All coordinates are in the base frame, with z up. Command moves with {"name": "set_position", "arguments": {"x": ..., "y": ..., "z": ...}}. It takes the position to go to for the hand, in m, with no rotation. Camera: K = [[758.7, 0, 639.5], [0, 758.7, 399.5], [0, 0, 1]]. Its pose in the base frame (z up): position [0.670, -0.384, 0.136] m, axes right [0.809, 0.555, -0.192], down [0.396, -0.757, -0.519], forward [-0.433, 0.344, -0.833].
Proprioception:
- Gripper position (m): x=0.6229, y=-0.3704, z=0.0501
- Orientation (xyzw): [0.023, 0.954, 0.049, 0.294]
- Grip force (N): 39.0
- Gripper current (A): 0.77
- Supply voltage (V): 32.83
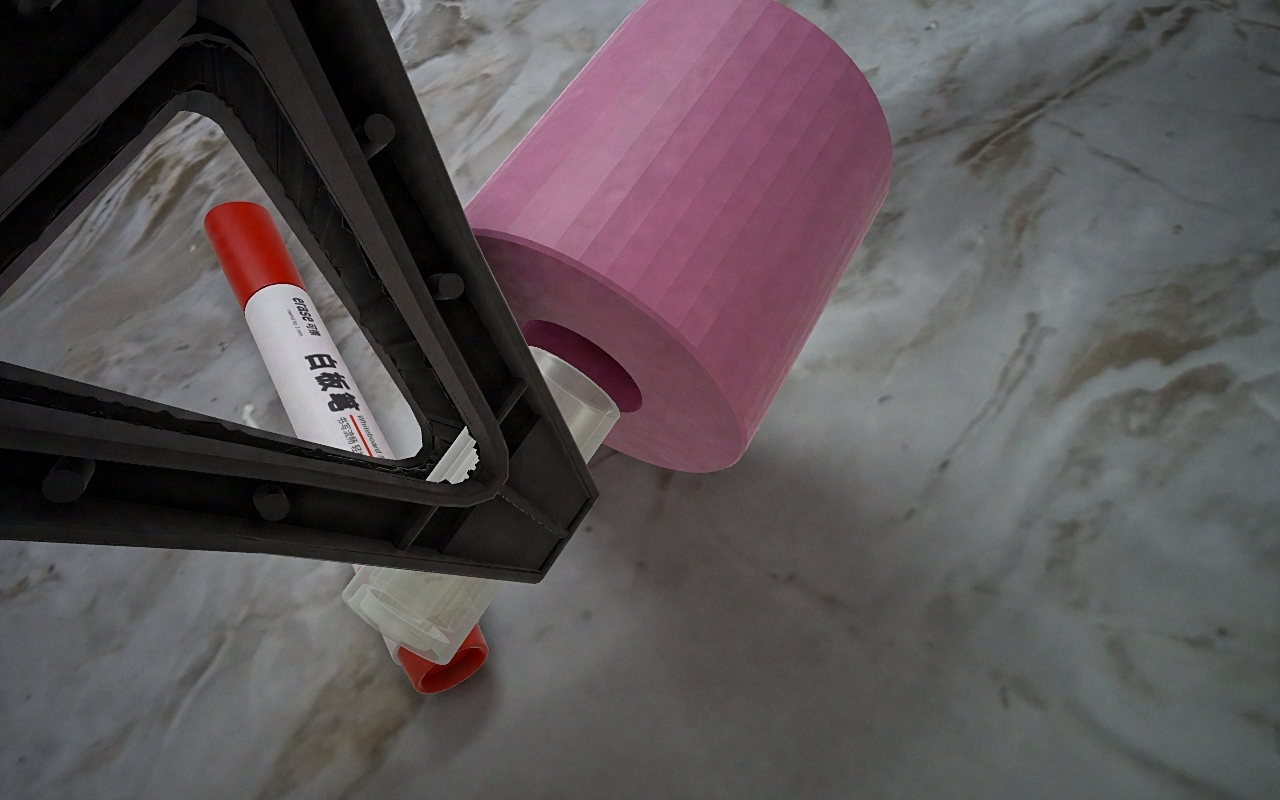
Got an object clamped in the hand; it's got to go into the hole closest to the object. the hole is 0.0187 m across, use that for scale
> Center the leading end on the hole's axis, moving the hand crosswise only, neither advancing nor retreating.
{"name": "set_position", "arguments": {"x": 0.6226, "y": -0.3704, "z": 0.0499}}
